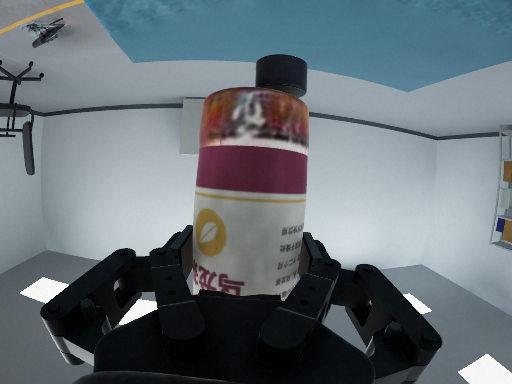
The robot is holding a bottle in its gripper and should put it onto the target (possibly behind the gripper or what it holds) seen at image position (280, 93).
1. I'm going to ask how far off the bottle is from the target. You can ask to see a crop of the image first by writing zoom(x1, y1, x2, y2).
zoom(180, 30, 410, 260)
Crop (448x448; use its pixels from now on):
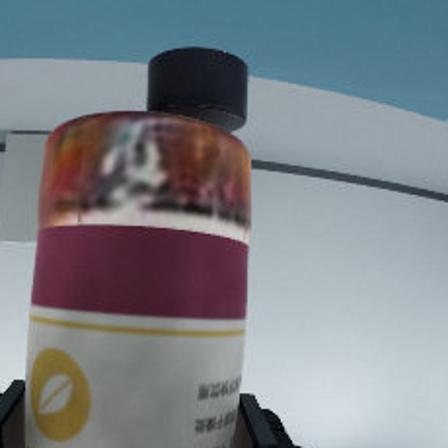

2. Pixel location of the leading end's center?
(148, 141)

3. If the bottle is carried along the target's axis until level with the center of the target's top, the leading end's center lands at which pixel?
(149, 125)

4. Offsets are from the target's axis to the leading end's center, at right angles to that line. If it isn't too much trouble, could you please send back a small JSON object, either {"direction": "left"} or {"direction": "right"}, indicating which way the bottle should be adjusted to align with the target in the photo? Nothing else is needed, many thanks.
{"direction": "right"}

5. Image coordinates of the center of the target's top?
(196, 123)

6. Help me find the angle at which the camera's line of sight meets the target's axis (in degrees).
73 deg

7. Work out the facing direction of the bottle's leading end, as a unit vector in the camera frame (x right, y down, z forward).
[0.07, -1.00, -0.05]

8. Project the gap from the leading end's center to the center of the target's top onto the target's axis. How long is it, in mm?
5 mm

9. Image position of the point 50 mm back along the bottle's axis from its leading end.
(136, 302)

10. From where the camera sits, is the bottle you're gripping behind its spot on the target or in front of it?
Behind

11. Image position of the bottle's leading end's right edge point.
(243, 149)

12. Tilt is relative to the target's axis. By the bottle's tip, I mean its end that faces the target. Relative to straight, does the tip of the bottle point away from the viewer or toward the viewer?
away

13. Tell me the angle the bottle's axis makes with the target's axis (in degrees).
3 deg
